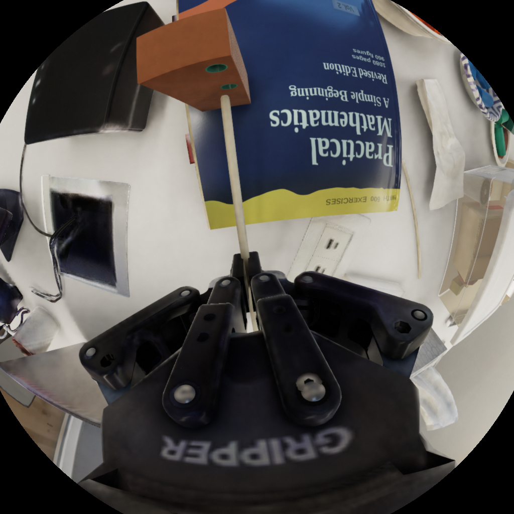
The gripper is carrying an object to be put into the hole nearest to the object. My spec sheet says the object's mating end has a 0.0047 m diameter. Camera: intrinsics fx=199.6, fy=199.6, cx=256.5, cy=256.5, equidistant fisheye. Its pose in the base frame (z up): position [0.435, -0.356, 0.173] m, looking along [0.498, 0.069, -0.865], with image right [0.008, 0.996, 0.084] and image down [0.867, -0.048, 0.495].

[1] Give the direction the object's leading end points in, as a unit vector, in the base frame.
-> [-1.00, -0.09, -0.02]
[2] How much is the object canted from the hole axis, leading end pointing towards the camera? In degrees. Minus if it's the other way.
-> -1.1
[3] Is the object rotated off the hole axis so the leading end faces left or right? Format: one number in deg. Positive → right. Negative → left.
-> 0.6
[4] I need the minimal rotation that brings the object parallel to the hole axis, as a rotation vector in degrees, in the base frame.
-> [0, 1, 1]
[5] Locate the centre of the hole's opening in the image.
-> (229, 86)
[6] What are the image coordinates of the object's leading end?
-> (224, 95)
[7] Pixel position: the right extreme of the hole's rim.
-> (236, 85)
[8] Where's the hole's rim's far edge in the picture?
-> (229, 88)
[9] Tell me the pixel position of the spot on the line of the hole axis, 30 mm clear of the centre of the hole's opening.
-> (235, 141)
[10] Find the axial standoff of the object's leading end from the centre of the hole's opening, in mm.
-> 4.2 mm
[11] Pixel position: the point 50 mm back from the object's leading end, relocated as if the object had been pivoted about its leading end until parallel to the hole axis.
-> (236, 187)
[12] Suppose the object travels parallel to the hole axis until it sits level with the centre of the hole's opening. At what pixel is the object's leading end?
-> (223, 88)
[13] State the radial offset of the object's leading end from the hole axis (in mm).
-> 3.6 mm
